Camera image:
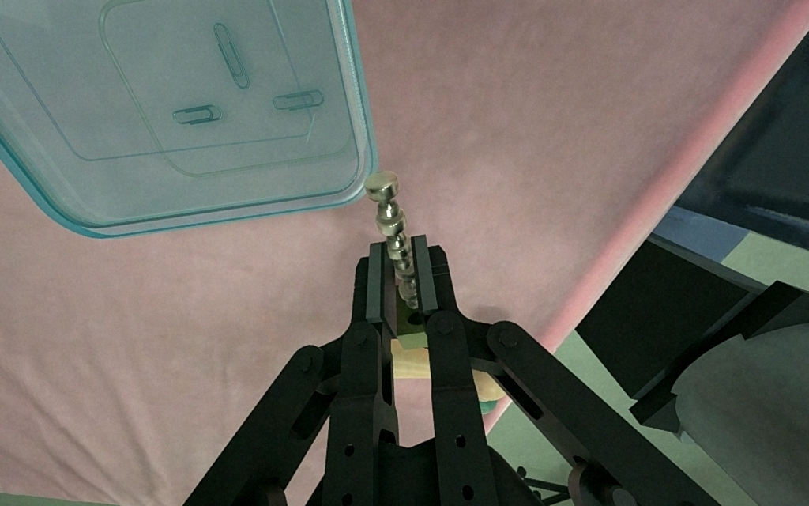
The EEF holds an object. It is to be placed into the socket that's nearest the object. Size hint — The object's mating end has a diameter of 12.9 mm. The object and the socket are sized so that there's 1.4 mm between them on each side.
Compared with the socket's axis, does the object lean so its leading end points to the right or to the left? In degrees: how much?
right, 2°
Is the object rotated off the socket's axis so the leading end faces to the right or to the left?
right
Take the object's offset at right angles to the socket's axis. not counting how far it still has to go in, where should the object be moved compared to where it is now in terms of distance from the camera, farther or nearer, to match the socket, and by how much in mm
nearer, 4 mm
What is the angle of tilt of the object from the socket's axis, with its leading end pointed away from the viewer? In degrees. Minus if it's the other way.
-14
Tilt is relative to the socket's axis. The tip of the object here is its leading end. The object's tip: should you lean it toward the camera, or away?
away
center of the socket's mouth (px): (416, 311)
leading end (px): (415, 302)
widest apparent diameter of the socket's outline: 27 px
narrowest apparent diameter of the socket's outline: 26 px
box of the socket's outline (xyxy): [403, 299, 430, 325]
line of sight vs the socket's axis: 19°
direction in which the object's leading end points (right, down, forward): [0.19, 0.68, 0.70]
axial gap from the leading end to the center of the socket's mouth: 5 mm
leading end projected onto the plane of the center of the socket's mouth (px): (415, 306)
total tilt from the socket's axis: 14°
